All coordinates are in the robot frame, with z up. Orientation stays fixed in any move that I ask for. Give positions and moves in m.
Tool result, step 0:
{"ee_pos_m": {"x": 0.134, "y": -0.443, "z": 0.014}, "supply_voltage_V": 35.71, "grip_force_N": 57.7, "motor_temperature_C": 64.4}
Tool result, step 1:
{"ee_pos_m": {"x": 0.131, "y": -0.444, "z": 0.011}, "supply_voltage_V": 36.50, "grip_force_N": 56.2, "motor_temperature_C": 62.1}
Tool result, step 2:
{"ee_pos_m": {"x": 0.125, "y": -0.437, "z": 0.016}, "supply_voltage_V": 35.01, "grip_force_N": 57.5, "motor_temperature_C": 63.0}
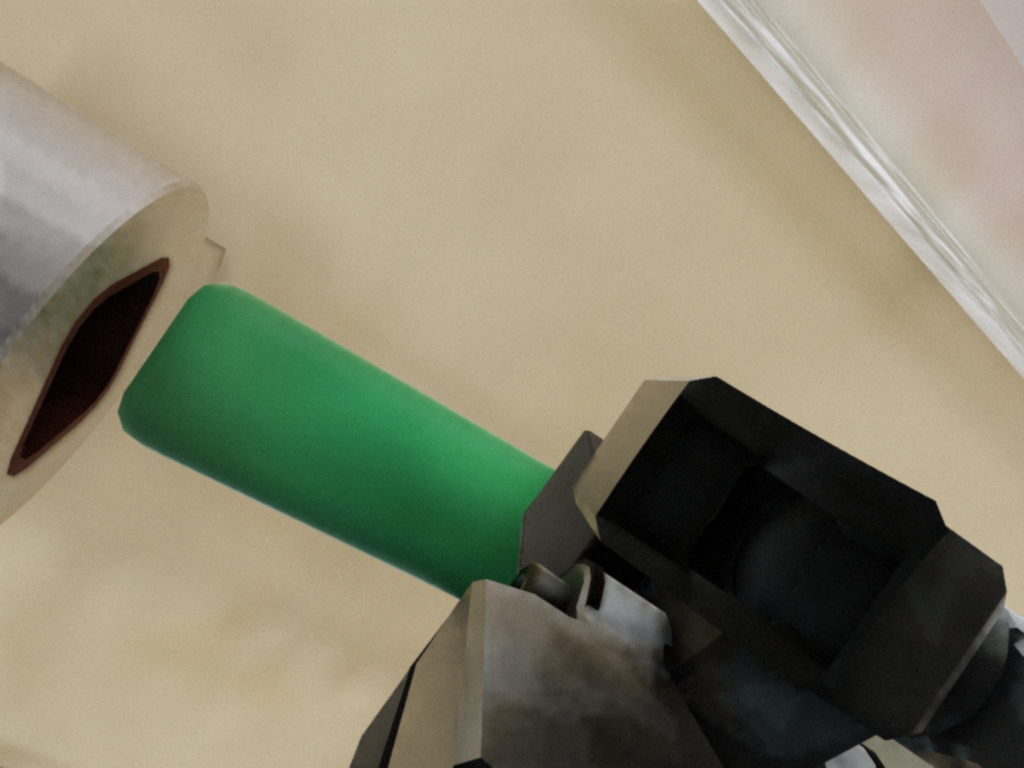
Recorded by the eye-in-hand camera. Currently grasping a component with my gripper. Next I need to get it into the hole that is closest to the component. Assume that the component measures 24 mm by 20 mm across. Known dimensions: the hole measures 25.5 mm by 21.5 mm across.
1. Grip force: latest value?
57.5 N
